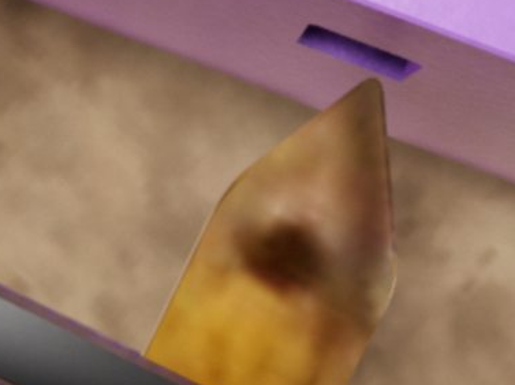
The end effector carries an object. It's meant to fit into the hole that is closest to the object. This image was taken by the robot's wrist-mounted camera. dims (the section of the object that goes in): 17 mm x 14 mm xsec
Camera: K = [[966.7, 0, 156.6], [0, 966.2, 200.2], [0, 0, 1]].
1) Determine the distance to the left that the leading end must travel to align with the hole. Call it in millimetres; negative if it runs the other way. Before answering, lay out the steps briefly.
Leading end at (366, 88), hole at (357, 53)
Gap along the axis ≈ 5.3 mm
Pushed straight in, it lands at (378, 57)
Its miss has a component of 21.1 px to the right
Scale that way ≈ 6.41 px/mm
Offset = 21.1 / 6.41 = 3.3 mm
Answer: 3.3
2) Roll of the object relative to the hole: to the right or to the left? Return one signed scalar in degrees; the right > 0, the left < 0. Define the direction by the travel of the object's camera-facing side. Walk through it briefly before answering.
Across its leading end, its midline runs from (356, 83) to (377, 93)
Matched to the hole, that would run from (356, 83) to (377, 93)
So it's rolled about 0°
Answer: 0
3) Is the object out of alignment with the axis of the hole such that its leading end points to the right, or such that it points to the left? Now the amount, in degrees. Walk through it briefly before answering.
Leading end at (366, 88)
30 mm back along its center line: (286, 260)
If it were straight, that would be at (298, 267)
The difference has a component of 14.3 px to the left
At about 6.58 px/mm, that's 14.3 / 6.58 = 2.2 mm
Its rear end leans asin(2.2 / 30) = 4° that way, so its leading end points to the right
Answer: 4° right
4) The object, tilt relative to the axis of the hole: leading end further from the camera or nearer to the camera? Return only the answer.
further
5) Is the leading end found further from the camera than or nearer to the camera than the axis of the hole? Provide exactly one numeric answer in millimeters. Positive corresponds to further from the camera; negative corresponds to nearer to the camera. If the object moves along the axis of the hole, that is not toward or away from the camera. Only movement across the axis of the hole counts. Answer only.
-2.3
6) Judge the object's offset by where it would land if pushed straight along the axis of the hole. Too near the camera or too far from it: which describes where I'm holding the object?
Too near the camera.
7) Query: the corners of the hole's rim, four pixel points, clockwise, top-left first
(309, 22), (424, 66), (400, 81), (296, 42)
